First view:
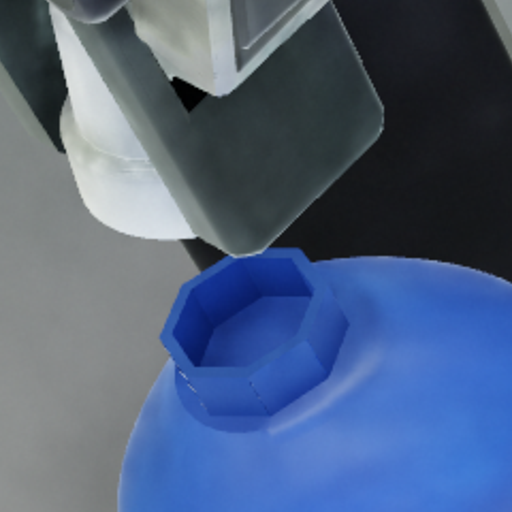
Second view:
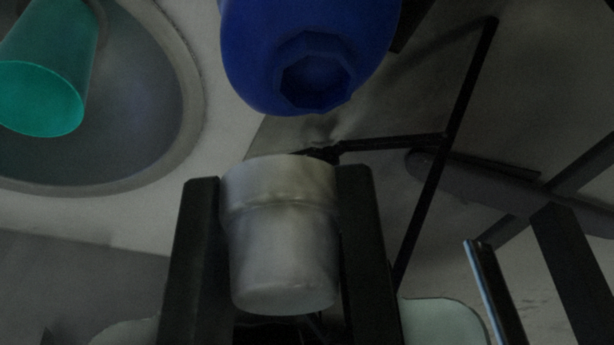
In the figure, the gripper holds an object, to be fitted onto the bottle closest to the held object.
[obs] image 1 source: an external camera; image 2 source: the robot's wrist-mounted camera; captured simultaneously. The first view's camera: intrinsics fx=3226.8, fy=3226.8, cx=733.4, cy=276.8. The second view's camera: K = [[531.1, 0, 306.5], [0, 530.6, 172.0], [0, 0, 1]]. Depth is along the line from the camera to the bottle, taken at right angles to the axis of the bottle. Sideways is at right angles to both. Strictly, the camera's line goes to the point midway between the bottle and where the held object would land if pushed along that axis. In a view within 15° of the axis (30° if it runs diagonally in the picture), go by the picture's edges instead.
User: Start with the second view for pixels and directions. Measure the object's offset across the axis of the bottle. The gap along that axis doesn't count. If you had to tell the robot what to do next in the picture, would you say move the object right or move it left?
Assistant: I'd say move it right.
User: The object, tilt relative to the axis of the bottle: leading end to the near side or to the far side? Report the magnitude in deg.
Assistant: 12 deg to the near side
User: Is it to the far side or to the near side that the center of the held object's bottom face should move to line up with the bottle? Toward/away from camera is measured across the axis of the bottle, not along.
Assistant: Near side
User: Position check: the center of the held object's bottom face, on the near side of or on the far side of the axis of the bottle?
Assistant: Far side
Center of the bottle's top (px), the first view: (242, 311)
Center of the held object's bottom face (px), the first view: (199, 163)
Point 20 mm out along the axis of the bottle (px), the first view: (168, 191)
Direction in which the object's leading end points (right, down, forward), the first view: [0.12, 0.75, 0.65]
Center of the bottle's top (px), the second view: (315, 84)
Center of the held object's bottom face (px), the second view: (282, 185)
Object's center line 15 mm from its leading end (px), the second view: (284, 257)
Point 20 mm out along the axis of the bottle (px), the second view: (321, 147)
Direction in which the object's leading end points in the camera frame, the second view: [-0.04, -0.87, 0.48]
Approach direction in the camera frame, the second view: [-0.06, -0.76, 0.65]
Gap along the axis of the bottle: 27 mm
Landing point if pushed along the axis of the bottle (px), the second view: (279, 93)
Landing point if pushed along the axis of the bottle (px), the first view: (300, 330)
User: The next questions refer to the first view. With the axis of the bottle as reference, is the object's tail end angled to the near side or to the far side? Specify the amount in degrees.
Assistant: 2 deg to the far side
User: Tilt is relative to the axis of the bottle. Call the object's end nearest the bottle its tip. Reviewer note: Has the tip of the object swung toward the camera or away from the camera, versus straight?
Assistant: The tip has swung 2° toward the camera.
